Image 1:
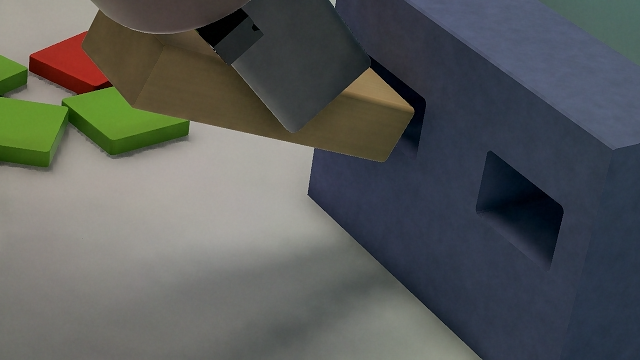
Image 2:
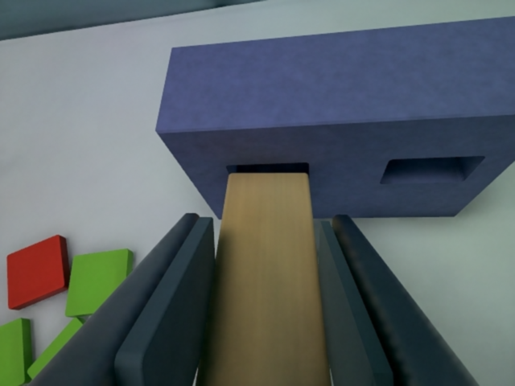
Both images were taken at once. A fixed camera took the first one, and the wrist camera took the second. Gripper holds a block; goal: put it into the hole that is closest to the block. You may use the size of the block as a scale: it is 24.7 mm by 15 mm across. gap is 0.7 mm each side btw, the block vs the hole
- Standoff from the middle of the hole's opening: 5 mm
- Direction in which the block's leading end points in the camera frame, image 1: [0.70, 0.14, 0.70]
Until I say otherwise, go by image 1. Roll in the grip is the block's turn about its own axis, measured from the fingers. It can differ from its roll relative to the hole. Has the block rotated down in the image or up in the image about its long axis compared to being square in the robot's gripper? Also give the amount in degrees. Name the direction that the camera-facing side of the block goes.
0°
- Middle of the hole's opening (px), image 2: [269, 176]
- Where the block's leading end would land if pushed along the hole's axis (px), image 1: [388, 106]
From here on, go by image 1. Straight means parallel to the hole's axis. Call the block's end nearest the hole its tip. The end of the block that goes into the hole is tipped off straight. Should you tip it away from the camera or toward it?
toward
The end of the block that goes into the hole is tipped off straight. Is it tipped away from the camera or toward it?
away
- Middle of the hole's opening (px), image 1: [389, 106]
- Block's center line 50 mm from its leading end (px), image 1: [213, 69]
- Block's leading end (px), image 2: [268, 189]
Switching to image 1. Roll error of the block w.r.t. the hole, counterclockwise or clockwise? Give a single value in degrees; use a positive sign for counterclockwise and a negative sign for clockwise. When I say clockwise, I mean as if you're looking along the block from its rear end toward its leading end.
-5
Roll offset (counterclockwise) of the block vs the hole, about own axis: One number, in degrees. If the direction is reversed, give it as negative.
-5
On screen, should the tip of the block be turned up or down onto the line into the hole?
up
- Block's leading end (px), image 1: [372, 109]
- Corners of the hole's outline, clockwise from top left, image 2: [224, 165], [309, 162], [309, 186], [235, 188]
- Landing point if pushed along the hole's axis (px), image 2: [268, 176]
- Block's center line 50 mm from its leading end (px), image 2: [265, 345]
